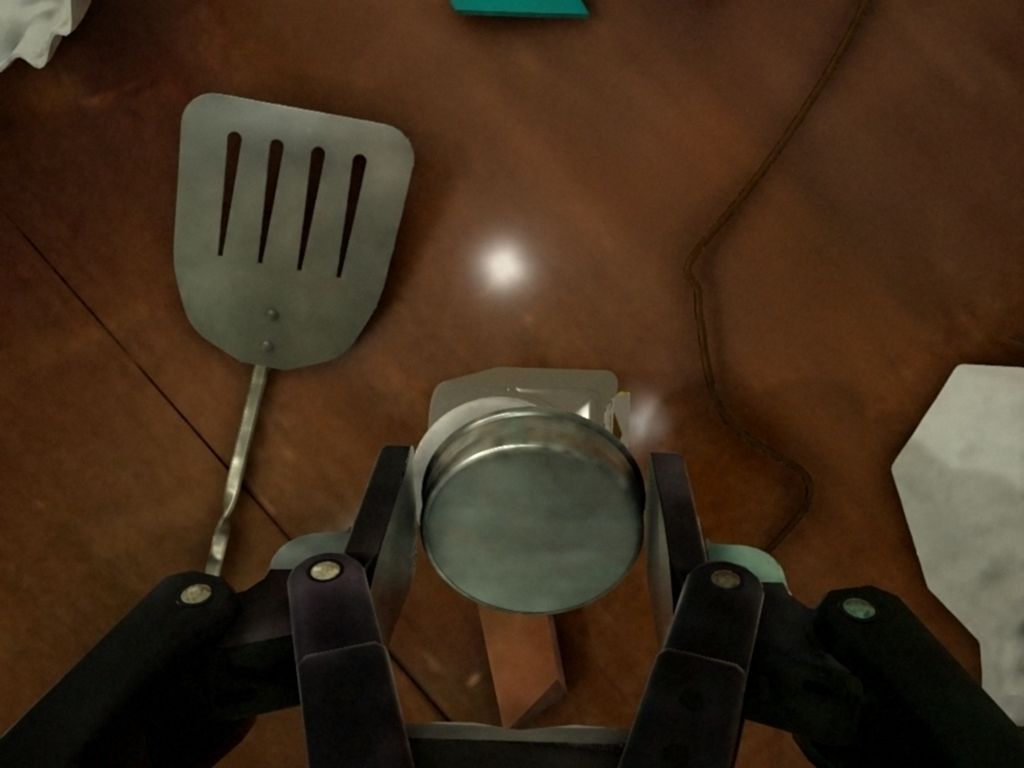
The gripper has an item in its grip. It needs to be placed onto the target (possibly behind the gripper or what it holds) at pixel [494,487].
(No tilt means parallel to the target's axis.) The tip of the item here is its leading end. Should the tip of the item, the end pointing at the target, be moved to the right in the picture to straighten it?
Yes
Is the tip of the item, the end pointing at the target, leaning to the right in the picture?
No
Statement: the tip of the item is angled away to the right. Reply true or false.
false
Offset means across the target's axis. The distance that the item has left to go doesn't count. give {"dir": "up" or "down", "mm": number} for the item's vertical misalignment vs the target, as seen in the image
{"dir": "up", "mm": 0.8}
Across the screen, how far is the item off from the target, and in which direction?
10.7 mm to the right
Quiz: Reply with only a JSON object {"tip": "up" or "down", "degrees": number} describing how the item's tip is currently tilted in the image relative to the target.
{"tip": "up", "degrees": 27}
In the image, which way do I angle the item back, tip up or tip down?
Tip down
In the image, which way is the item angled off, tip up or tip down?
Tip up
